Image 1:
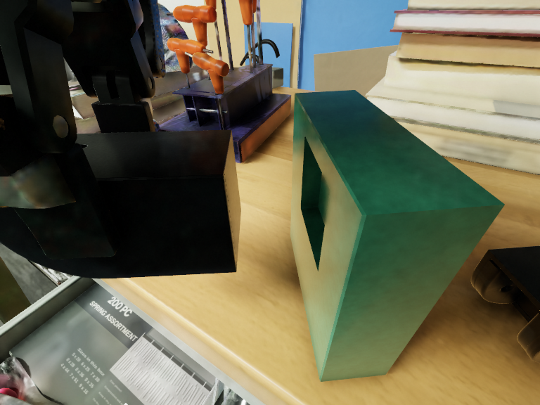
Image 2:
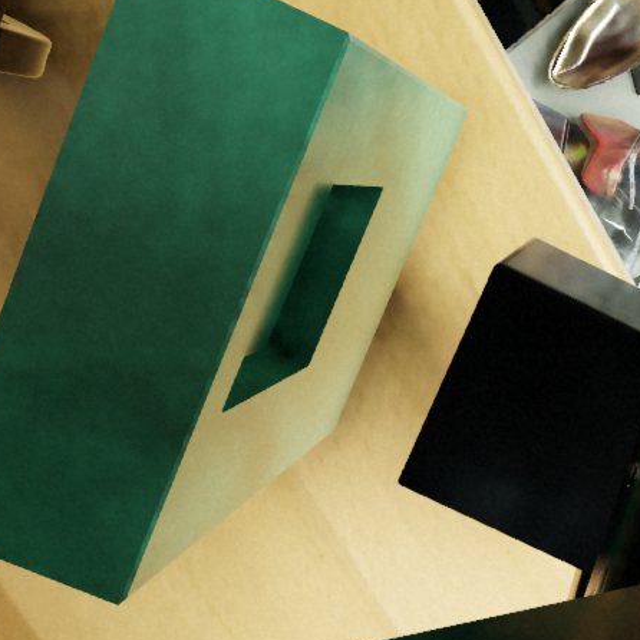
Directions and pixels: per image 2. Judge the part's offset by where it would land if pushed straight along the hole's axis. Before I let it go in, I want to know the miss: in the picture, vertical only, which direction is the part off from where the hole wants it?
Up

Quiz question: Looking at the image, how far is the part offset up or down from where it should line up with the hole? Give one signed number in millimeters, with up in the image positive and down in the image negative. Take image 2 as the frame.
+1.8 mm

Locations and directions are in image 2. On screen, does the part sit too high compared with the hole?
Yes

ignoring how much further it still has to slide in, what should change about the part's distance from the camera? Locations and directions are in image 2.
make it farther

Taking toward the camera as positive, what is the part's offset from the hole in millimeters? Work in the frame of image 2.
9.3 mm
